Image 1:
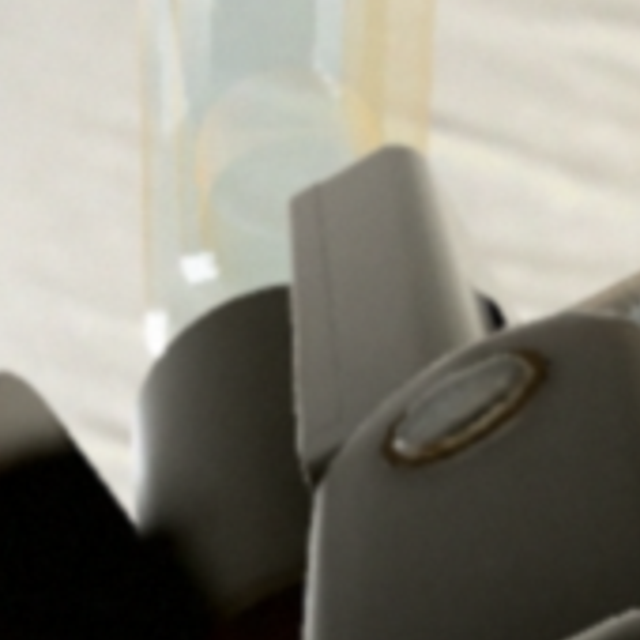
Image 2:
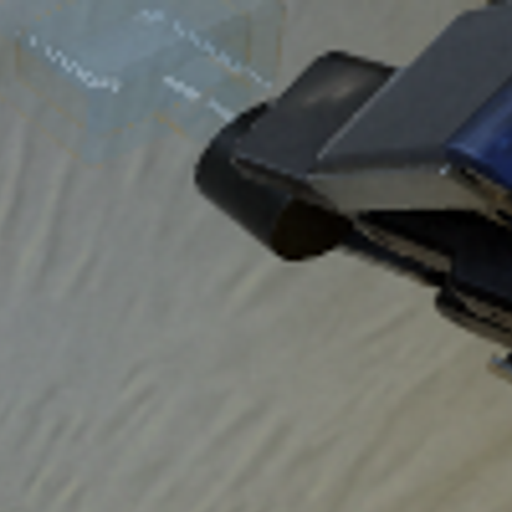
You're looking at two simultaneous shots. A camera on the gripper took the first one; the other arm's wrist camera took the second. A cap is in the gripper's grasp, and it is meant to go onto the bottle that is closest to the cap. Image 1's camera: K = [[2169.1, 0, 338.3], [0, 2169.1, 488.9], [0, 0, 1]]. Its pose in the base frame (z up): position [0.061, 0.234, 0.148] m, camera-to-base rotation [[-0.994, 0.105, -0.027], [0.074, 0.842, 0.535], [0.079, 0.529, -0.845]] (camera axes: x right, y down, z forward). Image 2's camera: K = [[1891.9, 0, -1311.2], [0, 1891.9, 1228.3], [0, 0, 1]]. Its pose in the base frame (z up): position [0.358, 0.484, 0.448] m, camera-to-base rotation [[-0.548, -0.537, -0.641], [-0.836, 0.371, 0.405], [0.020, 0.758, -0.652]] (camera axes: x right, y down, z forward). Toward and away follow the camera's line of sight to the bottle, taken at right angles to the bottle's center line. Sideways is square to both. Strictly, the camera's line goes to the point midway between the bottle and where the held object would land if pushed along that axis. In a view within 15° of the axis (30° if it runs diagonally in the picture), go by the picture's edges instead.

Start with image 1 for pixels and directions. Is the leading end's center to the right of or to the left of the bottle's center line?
Left
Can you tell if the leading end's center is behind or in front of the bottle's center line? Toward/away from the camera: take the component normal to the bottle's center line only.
Behind
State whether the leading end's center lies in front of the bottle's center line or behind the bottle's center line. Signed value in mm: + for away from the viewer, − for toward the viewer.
3.5
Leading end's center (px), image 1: (302, 436)
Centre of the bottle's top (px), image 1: (299, 228)
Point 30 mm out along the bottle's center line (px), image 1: (336, 479)
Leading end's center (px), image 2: (250, 151)
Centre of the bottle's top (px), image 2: (217, 110)
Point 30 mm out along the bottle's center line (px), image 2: (301, 167)
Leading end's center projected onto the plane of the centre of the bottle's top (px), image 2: (197, 114)
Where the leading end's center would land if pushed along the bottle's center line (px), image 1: (283, 280)
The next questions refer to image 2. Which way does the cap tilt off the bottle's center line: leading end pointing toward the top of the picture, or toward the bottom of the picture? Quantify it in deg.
Up, 1.2°
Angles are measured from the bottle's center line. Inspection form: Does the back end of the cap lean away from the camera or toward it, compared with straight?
The back end leans 1.6° away from the camera.
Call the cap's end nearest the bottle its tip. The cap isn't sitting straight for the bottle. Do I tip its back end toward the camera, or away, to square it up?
Toward
